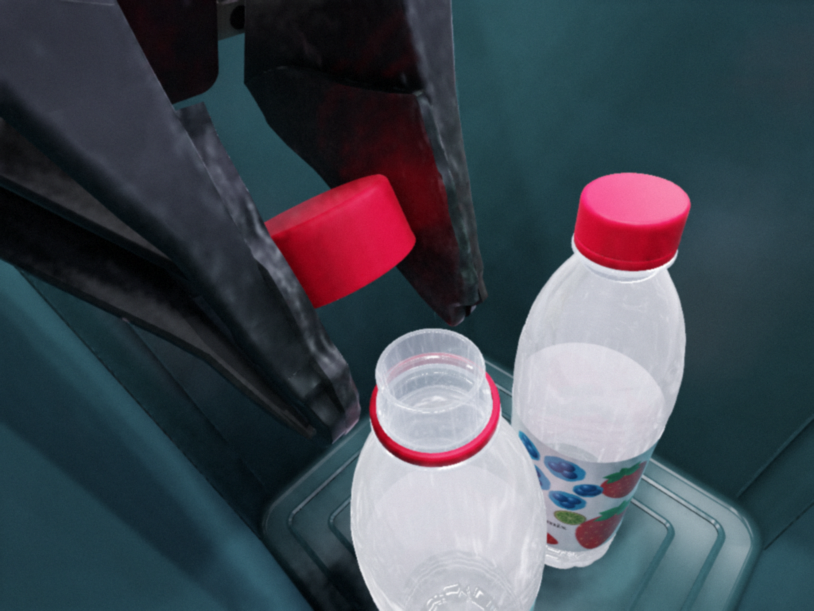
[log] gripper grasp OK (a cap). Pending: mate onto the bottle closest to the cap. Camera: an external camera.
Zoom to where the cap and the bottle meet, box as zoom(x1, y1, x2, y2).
zoom(180, 70, 560, 450)
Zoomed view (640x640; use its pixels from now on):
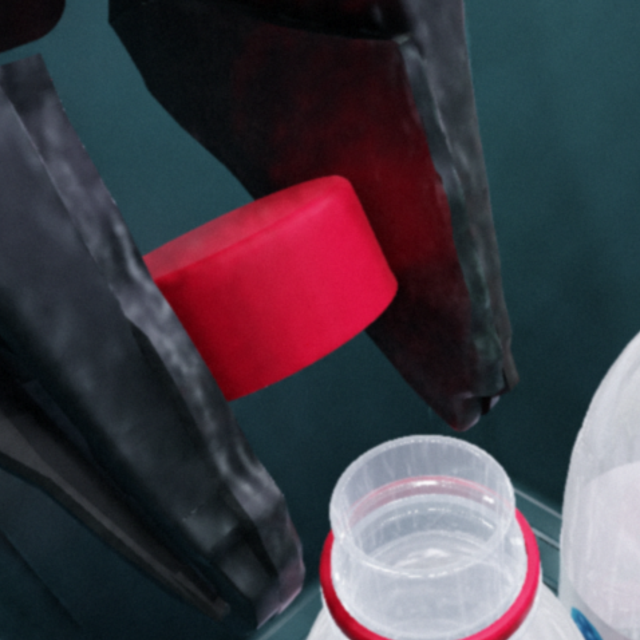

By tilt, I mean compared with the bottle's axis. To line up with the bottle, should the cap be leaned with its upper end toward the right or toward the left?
Its upper end should be leaned toward the right.

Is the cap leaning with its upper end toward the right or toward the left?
Its upper end is leaning toward the left.

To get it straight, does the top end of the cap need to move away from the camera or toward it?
Toward

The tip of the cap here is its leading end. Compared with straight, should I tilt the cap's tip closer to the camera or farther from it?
Farther from the camera.

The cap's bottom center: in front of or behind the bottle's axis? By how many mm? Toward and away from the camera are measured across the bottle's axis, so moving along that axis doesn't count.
Behind, 5 mm

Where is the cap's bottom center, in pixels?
(270, 339)

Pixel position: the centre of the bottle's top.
(421, 499)

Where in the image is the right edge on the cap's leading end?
(397, 282)

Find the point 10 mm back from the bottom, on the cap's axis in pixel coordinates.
(230, 260)

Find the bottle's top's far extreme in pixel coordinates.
(404, 434)

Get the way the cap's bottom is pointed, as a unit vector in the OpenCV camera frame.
[0.39, 0.84, 0.37]

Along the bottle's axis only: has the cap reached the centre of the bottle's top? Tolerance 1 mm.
No

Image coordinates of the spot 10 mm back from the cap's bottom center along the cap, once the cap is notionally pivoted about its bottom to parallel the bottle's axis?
(252, 266)

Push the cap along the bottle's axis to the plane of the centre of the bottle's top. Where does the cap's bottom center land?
(309, 491)

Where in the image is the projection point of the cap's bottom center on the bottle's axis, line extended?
(403, 344)
